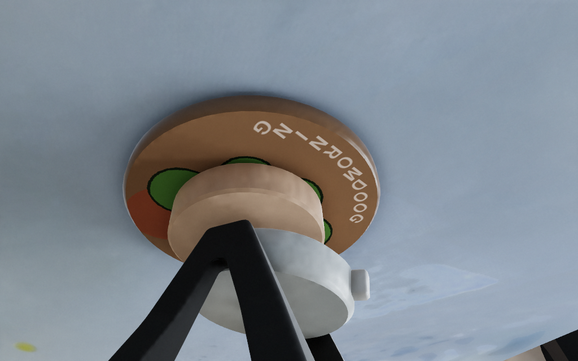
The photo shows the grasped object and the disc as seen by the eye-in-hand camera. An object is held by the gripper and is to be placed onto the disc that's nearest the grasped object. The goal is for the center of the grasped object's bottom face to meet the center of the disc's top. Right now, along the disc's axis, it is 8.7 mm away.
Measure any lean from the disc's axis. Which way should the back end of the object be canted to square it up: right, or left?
It should be canted right.
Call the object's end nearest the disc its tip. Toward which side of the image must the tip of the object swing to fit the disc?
Left
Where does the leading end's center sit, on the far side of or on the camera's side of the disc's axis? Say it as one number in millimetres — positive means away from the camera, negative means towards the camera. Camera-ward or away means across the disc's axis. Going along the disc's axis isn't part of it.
+4
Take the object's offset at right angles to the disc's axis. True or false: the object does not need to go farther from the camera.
True
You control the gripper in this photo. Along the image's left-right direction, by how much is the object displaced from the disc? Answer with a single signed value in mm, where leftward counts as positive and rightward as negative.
-10 mm
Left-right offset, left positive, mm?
-10 mm
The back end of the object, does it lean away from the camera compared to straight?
Yes
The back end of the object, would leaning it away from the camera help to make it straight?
No
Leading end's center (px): (273, 269)
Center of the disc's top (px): (247, 243)
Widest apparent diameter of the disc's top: 159 px
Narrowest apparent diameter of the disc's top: 93 px
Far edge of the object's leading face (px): (272, 301)
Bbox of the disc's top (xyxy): [166, 190, 325, 283]
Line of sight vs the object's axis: 61°
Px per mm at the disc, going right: 2.8
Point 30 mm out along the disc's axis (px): (244, 322)
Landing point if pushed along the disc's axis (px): (273, 249)
